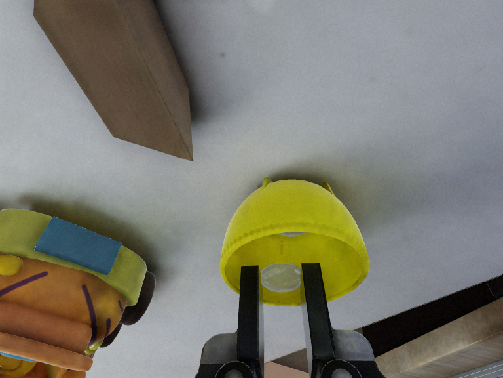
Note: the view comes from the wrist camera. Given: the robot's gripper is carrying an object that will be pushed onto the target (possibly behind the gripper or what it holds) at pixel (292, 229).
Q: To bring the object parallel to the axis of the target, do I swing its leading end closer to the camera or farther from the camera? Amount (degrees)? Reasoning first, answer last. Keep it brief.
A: If it were straight, the object would be seen about 59° from end-on
It's seen about 65° from end-on
Its rear end leans 65 - 59 = 6° farther from the camera, so its leading end points closer to the camera
=> farther, 6°
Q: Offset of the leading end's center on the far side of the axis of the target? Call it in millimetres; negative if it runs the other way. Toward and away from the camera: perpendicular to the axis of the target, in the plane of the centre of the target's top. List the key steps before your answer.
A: Leading end at [281, 271], target at [292, 229]
Gap along the axis ≈ 18.9 mm
Pushed straight on, it lands at [280, 235]
Its miss has a component of 5.3 px farther from the camera
Scale that way ≈ 1.34 px/mm
Offset = 5.3 / 1.34 = 4.0 mm
=> +4.0
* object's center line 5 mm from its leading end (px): [282, 282]
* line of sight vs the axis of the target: 52°
